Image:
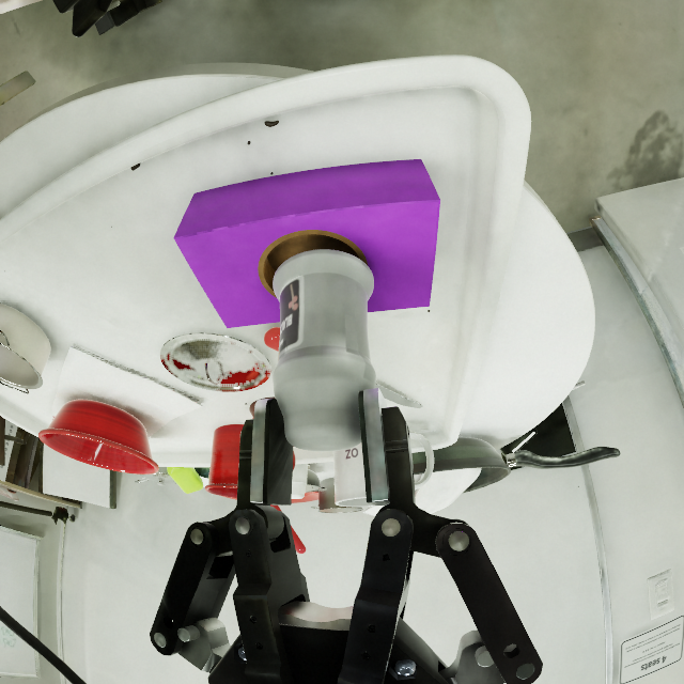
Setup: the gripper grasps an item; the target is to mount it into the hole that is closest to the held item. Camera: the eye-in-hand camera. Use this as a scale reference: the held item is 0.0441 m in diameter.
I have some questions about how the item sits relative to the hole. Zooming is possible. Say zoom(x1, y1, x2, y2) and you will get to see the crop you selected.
zoom(150, 150, 510, 510)
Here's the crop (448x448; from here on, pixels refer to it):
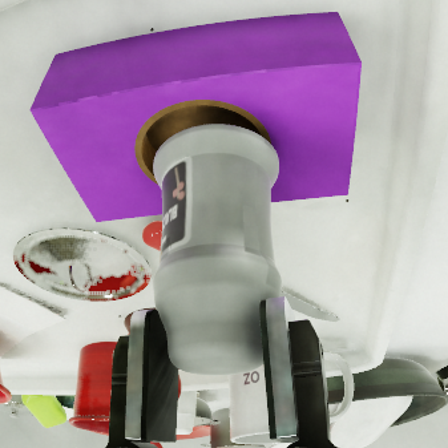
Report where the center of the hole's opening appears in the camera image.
[203, 153]
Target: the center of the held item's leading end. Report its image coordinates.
[216, 165]
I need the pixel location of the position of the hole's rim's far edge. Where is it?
[203, 193]
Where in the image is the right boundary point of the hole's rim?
[264, 153]
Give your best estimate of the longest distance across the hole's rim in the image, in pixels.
124 px
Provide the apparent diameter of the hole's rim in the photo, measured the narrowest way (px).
87 px
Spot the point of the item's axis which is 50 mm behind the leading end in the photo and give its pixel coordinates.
[217, 299]
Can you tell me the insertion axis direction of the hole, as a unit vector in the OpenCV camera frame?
[-0.04, -0.83, 0.56]
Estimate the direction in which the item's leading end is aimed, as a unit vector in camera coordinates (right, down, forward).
[-0.03, -0.88, 0.48]
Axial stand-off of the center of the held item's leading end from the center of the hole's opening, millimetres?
6.6 mm
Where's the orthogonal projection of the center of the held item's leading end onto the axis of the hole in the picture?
[202, 166]
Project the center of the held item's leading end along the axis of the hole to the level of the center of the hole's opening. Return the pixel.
[216, 152]
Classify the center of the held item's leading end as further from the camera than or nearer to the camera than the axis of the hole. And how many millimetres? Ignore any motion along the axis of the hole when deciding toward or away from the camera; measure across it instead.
nearer, 0.6 mm
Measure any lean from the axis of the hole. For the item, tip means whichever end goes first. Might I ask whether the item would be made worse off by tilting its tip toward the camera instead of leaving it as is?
Yes
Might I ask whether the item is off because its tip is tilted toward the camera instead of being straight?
Yes
